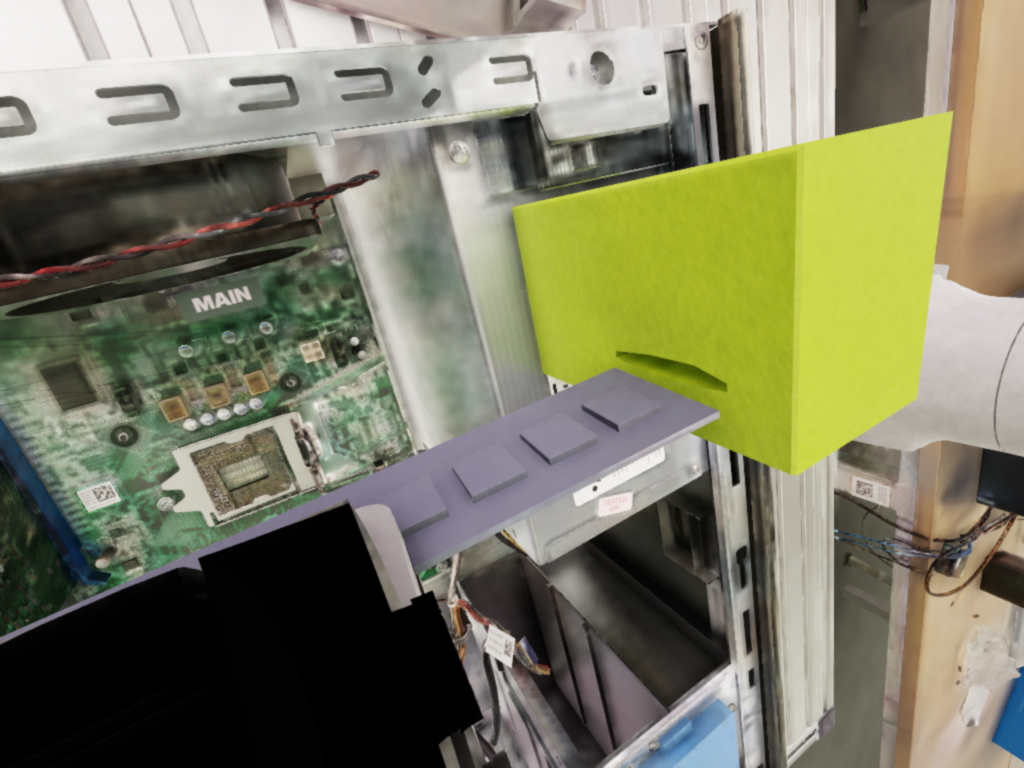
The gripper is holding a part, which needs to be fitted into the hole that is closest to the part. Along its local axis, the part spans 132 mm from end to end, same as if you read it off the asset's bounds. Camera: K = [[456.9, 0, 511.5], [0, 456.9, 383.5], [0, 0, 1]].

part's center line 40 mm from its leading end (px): [473, 475]
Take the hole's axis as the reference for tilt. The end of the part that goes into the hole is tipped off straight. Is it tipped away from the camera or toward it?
toward
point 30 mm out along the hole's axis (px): [541, 420]
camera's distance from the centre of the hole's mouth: 10.0 cm
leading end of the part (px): [659, 388]
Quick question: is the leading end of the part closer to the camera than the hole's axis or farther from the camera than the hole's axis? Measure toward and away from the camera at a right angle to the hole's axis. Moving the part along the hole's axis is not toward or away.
closer
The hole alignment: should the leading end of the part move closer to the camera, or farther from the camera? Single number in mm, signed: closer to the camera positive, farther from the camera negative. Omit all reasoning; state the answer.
-3.1
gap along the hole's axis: 5.6 mm
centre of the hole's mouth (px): [664, 367]
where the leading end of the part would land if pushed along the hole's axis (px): [680, 379]
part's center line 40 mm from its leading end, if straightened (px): [476, 471]
